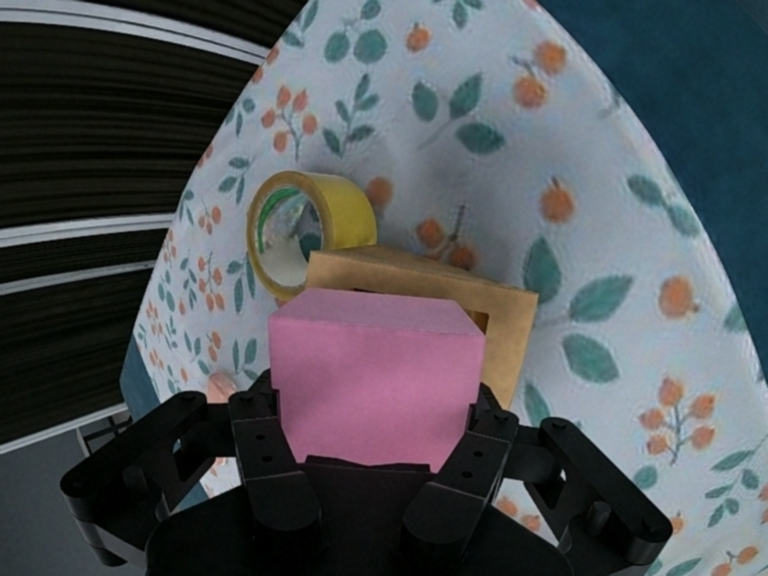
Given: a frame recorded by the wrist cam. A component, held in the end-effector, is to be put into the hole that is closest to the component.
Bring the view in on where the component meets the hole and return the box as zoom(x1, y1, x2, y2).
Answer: zoom(180, 156, 600, 576)
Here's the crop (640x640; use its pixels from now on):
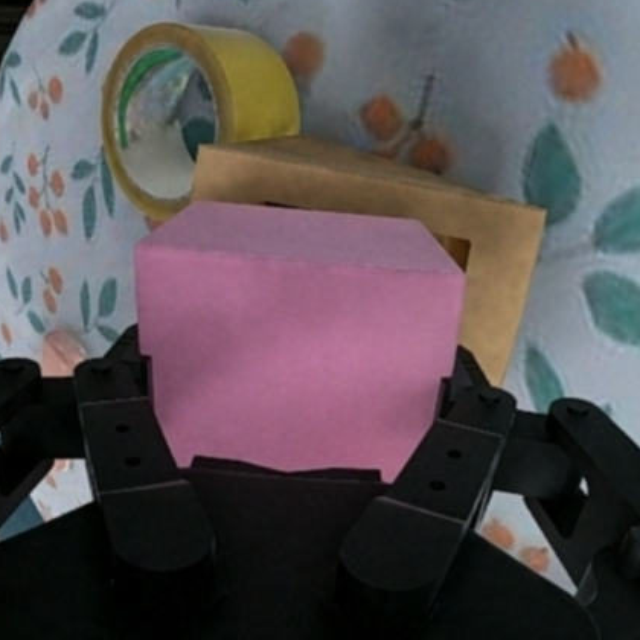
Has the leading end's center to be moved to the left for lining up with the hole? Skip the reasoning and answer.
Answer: no
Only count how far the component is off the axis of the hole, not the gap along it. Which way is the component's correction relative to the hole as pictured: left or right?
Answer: Right
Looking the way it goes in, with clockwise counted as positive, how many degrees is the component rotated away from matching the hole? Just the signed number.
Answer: -6
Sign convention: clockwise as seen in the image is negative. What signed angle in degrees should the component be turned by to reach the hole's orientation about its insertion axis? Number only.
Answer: -6
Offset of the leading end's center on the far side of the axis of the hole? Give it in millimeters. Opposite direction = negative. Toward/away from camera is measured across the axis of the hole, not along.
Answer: -7
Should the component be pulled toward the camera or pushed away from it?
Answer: pushed
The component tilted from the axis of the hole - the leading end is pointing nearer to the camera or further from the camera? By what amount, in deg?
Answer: nearer, 4°
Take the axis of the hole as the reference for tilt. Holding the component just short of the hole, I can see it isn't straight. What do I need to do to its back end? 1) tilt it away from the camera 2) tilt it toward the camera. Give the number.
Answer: 2
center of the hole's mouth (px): (349, 324)
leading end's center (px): (301, 313)
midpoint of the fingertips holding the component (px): (298, 352)
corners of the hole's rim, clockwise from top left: (259, 199), (476, 239), (427, 429), (226, 398)
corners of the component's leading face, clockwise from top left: (195, 199), (425, 218), (397, 411), (191, 393)
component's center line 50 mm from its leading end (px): (294, 390)
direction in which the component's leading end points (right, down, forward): [0.02, -0.18, 0.98]
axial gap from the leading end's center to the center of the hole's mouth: 6 mm
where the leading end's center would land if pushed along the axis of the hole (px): (301, 308)
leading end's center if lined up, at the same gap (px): (350, 330)
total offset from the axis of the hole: 17 mm
